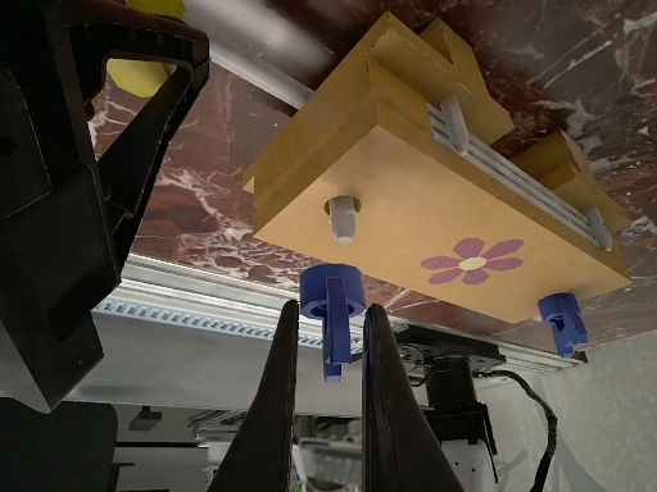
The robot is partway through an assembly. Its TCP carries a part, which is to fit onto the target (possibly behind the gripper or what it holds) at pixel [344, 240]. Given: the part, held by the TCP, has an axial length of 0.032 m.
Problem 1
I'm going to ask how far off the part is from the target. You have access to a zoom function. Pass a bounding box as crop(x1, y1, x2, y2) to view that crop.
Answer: crop(240, 190, 450, 400)
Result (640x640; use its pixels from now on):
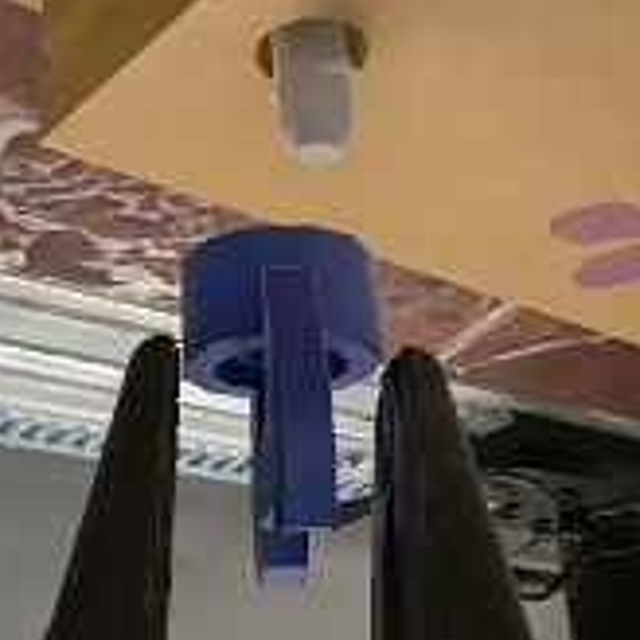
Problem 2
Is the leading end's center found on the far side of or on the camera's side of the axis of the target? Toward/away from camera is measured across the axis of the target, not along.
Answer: camera's side
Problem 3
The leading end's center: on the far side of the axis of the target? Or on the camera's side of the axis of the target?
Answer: camera's side
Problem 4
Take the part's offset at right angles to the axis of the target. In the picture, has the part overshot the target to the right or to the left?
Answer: It has overshot to the left.
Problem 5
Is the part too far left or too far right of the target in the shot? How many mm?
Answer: Left, 5.7 mm
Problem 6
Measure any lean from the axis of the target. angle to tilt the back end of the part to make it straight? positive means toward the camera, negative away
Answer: +3°
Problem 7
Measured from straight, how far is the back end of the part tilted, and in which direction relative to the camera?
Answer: 3°, away from the camera
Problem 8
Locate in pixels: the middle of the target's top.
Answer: (318, 154)
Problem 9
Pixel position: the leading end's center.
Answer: (275, 262)
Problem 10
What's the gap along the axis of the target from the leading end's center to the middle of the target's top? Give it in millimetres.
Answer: 16.2 mm
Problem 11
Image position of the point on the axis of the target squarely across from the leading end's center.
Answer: (328, 275)
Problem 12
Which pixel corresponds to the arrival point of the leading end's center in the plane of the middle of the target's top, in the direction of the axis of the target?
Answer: (268, 138)
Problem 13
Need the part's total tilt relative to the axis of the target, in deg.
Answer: 3
